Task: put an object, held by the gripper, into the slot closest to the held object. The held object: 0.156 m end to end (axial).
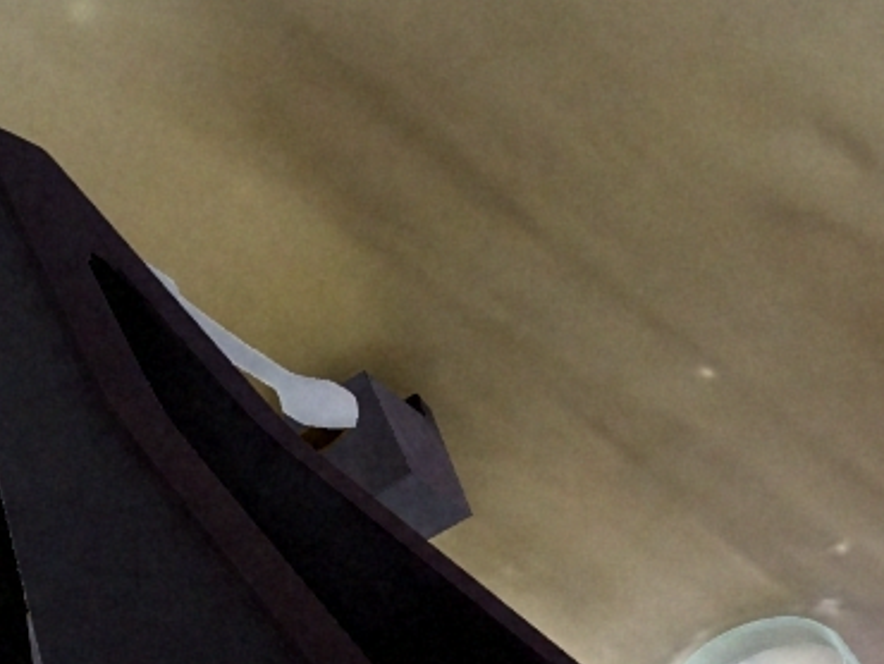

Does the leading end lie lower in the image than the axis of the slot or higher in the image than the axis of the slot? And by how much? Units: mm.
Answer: 2 mm lower
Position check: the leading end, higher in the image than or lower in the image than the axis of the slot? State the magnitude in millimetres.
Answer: 2 mm lower
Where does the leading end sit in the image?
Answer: (354,425)
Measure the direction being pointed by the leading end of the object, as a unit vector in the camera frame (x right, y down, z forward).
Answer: [0.45, 0.41, 0.80]
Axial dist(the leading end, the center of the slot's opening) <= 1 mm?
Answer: no
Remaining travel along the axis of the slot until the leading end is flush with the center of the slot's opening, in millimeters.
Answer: 8 mm
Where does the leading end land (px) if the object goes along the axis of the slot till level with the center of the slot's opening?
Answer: (376,441)
